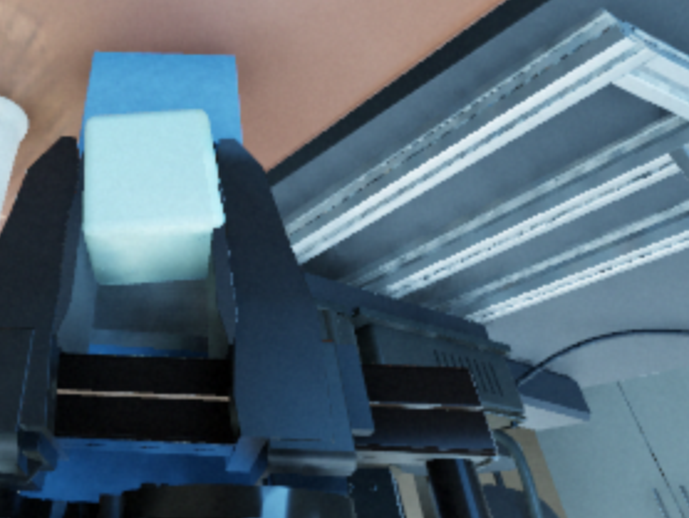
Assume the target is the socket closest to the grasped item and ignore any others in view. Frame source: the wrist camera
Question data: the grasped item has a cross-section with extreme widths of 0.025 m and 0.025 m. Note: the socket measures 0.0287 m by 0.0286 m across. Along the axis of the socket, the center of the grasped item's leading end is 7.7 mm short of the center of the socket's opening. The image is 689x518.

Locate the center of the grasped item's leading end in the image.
(153, 223)
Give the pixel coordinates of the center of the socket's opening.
(156, 259)
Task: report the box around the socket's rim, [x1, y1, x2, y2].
[83, 195, 225, 337]
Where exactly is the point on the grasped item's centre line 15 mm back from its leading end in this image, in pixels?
(151, 190)
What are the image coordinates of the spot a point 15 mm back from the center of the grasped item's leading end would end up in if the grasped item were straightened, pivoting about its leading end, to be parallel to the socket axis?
(152, 188)
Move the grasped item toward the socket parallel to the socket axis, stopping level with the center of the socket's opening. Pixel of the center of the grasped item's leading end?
(153, 239)
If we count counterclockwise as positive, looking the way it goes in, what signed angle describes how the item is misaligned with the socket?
7°
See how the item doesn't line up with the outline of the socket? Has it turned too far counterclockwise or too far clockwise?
counterclockwise
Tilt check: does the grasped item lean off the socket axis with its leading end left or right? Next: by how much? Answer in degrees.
1° right
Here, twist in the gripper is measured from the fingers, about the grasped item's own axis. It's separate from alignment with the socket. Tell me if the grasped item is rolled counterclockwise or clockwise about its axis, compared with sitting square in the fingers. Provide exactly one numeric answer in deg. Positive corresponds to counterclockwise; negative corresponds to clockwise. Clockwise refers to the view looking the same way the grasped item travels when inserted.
5
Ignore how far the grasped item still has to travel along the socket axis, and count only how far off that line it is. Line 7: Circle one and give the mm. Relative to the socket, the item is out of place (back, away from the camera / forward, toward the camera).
Back, away from the camera, 5 mm
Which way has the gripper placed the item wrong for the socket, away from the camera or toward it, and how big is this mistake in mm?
Away from the camera, 5 mm.
